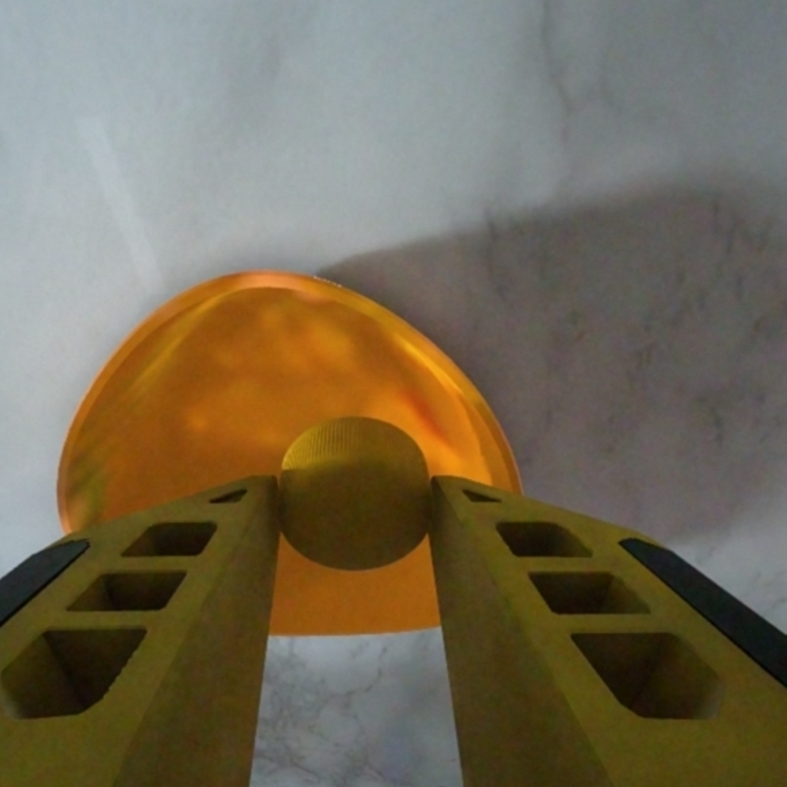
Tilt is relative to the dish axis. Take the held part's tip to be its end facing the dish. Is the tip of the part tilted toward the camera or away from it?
away

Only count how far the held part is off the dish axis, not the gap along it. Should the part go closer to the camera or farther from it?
Farther

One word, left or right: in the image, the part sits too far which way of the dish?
right

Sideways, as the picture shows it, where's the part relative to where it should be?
Too far right
